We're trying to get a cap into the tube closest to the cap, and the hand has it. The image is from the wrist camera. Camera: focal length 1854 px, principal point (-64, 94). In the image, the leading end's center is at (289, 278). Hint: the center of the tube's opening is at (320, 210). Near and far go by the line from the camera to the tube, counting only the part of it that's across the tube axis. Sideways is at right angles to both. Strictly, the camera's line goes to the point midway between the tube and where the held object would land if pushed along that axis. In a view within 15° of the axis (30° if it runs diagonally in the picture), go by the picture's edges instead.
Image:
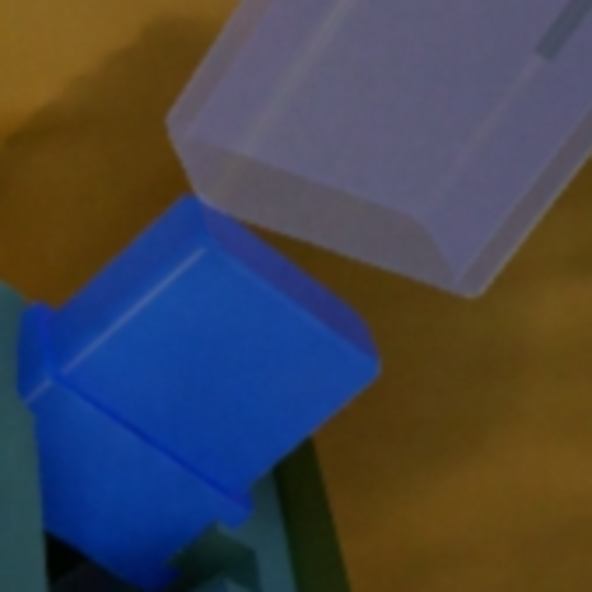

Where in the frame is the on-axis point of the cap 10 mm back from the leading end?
(94, 451)

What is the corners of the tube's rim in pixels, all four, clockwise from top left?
(176, 130), (419, 217), (464, 289), (210, 202)

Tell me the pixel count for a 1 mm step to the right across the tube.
33.1

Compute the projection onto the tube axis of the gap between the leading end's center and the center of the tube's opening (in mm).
5.4

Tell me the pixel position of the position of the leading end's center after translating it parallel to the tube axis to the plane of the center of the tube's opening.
(373, 161)

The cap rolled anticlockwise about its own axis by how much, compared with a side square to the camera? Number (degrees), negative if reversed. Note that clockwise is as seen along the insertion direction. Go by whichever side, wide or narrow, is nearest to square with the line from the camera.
-34

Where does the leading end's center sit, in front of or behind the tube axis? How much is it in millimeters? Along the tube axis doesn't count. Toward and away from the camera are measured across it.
6.3 mm behind

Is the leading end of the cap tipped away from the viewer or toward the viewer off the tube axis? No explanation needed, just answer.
Away

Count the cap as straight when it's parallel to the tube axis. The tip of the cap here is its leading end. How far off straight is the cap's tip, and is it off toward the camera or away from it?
7°, away from the camera

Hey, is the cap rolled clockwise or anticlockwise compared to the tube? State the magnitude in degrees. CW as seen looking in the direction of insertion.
8° anticlockwise
